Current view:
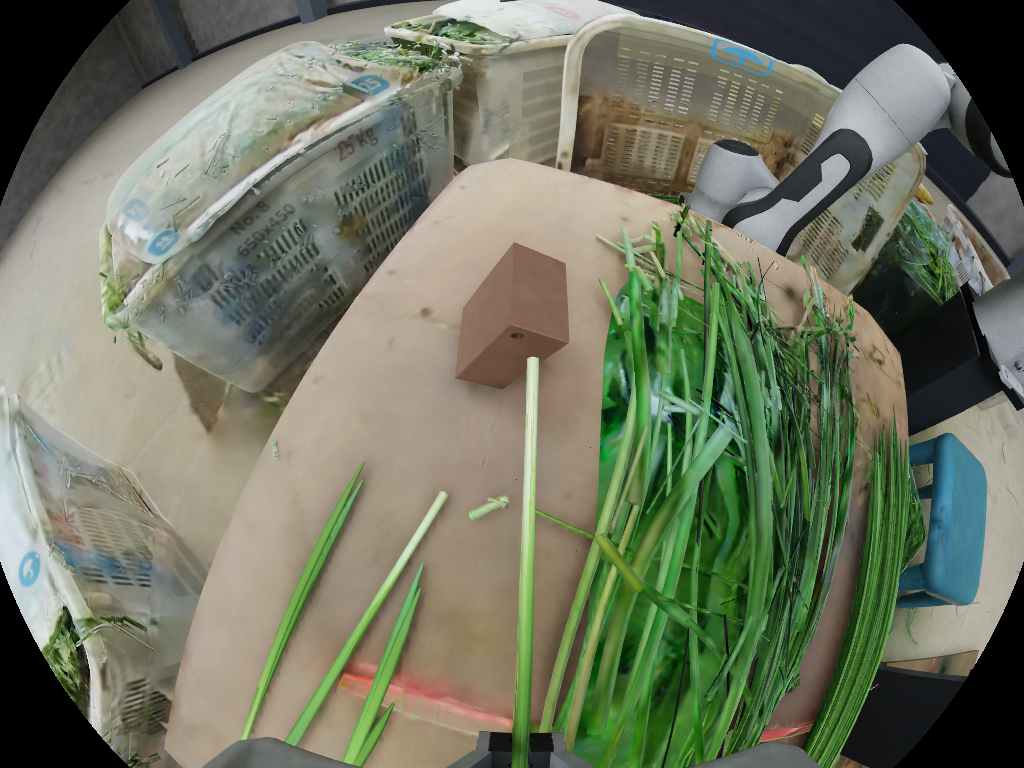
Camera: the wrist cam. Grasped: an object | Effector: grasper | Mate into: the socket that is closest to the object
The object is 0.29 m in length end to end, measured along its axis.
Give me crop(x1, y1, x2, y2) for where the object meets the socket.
crop(460, 310, 590, 440)
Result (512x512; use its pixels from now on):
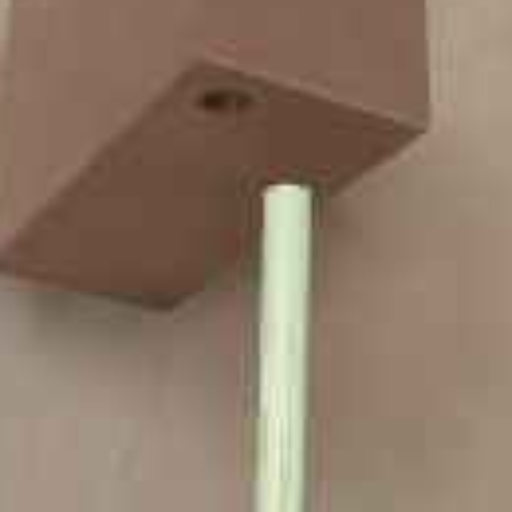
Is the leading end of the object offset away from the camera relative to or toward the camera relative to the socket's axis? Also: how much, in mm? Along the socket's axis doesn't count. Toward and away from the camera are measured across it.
0 mm
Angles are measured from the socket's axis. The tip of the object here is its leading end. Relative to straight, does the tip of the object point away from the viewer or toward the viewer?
toward
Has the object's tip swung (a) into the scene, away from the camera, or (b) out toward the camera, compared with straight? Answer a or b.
b
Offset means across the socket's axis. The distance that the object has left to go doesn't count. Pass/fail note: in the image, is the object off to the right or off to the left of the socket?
Off to the right
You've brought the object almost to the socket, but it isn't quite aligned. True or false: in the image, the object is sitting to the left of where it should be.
False
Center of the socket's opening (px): [225, 102]
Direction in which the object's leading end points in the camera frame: [0.03, -0.96, 0.27]
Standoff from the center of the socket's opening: 10 mm
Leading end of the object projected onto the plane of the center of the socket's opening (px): [288, 101]
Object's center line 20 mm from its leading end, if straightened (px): [284, 361]
